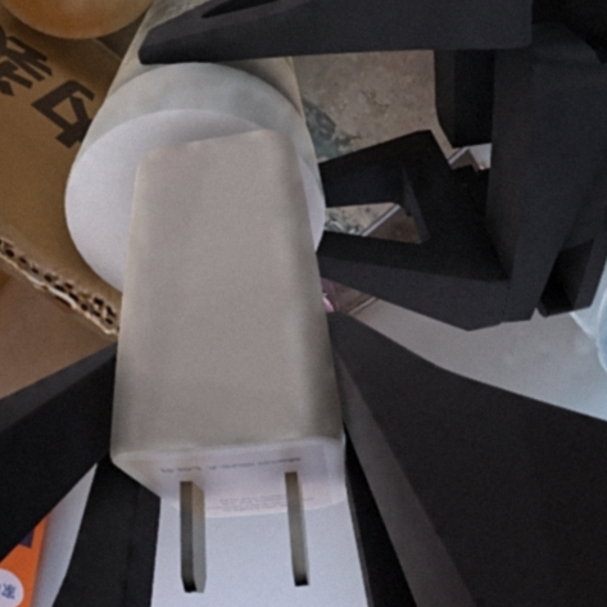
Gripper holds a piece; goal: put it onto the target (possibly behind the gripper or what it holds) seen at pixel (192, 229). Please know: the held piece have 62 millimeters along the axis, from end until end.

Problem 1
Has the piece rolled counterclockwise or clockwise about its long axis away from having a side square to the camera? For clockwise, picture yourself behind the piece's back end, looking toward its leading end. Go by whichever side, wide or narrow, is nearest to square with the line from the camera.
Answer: counterclockwise
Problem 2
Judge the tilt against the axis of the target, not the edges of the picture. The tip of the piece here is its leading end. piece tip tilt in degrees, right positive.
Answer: -3
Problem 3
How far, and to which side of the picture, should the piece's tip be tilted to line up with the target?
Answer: 3° to the right
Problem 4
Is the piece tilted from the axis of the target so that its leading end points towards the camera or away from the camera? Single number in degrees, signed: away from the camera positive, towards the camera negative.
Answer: -9
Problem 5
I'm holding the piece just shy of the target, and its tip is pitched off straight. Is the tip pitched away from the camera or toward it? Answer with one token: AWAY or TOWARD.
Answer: TOWARD
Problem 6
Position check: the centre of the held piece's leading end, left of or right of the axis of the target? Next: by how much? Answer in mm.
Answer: 7.3 mm right
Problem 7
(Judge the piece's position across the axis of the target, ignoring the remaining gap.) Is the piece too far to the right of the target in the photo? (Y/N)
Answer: Y
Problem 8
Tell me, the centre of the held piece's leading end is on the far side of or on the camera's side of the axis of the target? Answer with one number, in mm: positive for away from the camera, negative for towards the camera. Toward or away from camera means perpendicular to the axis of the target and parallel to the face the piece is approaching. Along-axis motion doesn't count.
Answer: -6.6
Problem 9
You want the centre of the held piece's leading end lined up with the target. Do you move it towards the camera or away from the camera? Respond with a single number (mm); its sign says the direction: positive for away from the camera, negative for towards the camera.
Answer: 6.6
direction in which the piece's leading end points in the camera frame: [-0.04, -0.71, 0.71]
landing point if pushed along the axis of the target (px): (233, 204)
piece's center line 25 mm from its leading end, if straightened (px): (231, 326)
